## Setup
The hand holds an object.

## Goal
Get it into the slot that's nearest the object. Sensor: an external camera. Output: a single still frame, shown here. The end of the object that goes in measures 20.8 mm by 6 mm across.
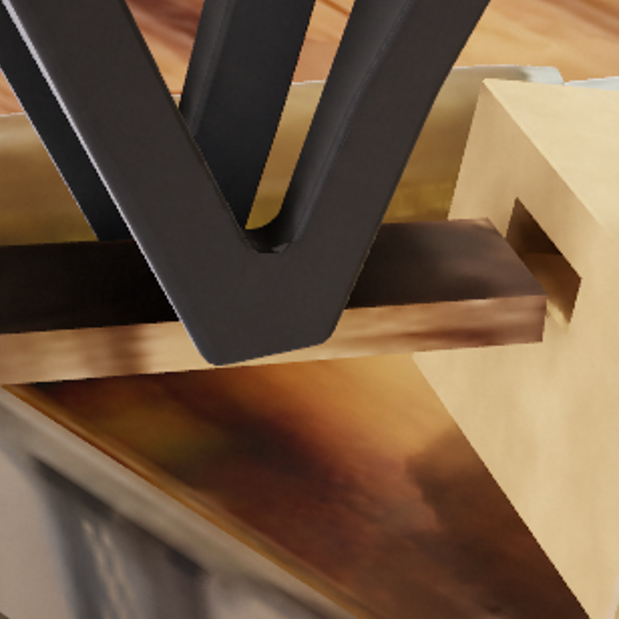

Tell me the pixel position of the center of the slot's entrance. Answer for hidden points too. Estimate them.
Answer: (541, 264)
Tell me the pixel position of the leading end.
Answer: (517, 278)
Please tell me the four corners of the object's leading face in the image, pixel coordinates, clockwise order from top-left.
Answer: (488, 217), (552, 294), (547, 342), (482, 264)
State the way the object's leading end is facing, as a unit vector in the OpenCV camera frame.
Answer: [0.92, -0.06, 0.40]
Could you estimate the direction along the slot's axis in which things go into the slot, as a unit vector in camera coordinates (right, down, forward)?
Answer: [0.90, 0.07, 0.43]
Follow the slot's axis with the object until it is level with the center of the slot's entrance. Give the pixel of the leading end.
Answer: (543, 280)
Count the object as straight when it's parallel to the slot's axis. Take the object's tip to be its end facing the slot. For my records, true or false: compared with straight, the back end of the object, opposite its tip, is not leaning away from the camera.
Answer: False
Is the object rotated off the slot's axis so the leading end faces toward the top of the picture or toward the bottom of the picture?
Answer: up
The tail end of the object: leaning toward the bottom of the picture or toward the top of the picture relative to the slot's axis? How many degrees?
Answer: down, 7°
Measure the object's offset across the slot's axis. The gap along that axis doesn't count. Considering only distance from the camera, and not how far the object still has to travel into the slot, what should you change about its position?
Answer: Move it farther from the camera
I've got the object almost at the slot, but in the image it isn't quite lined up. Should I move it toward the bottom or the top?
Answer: top
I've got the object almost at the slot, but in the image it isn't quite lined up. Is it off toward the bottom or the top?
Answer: bottom
